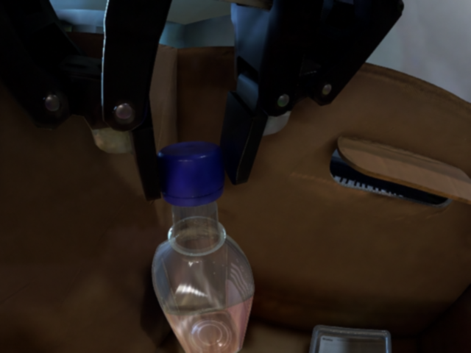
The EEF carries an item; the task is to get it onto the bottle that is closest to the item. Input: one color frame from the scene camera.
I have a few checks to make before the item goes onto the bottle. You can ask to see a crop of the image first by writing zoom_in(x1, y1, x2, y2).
zoom_in(130, 100, 250, 220)
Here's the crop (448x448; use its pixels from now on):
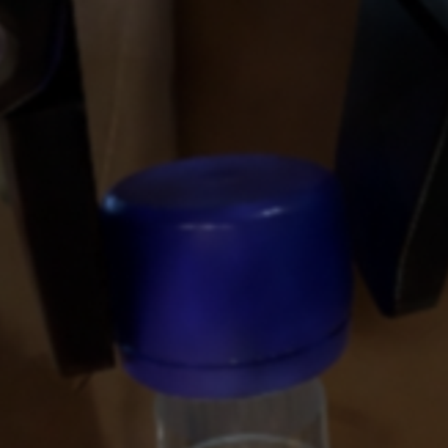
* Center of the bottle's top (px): [239, 395]
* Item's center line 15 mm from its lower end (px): [223, 232]
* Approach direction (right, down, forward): [-0.04, 0.91, 0.42]
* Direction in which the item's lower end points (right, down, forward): [0.01, 0.92, 0.38]
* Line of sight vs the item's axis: 64°
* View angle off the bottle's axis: 57°
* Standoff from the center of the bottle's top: 8 mm
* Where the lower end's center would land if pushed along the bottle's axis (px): [238, 397]
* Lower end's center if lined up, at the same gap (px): [235, 341]
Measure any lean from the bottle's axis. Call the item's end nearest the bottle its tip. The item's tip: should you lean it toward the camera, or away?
away
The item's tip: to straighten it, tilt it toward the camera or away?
Away, by 3°.
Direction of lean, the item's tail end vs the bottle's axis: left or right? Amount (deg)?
2° left
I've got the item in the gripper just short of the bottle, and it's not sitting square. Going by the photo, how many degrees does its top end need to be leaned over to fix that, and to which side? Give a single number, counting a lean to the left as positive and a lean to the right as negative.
-2°
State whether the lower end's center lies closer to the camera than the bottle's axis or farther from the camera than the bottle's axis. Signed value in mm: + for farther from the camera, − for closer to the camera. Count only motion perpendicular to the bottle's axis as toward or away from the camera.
-1
